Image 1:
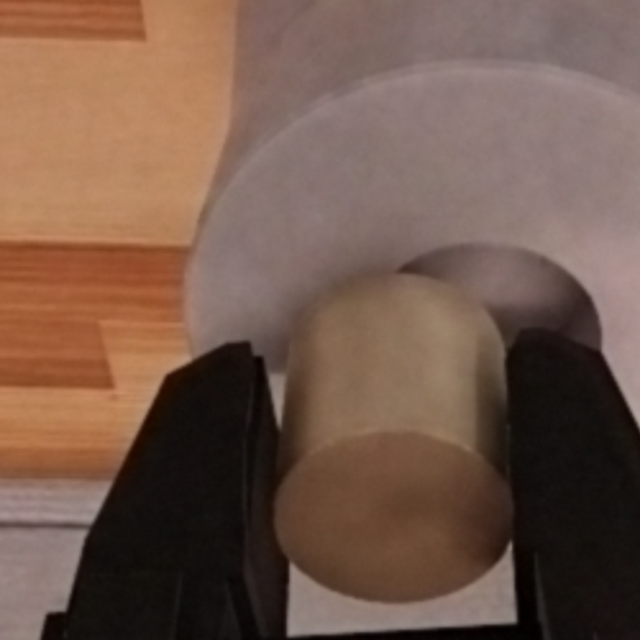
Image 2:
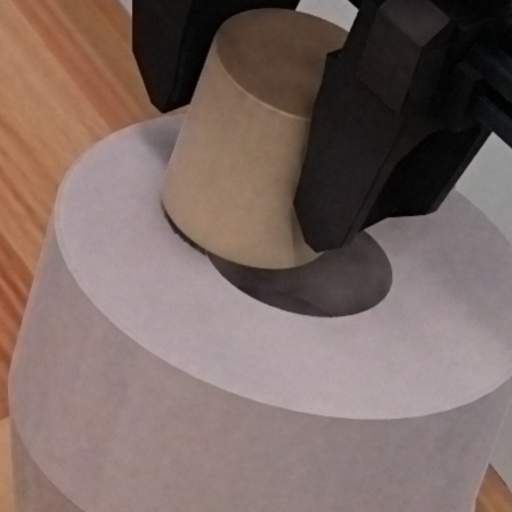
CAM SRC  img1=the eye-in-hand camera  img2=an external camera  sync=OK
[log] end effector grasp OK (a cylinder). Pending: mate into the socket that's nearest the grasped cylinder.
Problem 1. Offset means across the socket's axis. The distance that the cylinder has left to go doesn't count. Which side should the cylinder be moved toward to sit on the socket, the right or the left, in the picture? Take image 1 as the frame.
right
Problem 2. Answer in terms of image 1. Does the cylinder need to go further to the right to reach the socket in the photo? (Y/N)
Y
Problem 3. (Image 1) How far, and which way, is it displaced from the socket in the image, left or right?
10.7 mm left
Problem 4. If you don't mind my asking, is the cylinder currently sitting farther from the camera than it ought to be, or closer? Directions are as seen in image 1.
farther
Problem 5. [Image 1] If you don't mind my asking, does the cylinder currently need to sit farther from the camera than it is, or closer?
closer
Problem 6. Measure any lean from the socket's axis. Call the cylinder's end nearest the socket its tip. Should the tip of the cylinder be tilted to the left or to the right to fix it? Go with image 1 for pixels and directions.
The tip should be tilted to the right.
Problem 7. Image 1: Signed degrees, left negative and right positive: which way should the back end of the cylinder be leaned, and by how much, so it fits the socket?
-4°
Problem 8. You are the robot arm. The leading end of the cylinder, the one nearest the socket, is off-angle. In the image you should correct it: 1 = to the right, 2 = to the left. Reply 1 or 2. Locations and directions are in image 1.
1
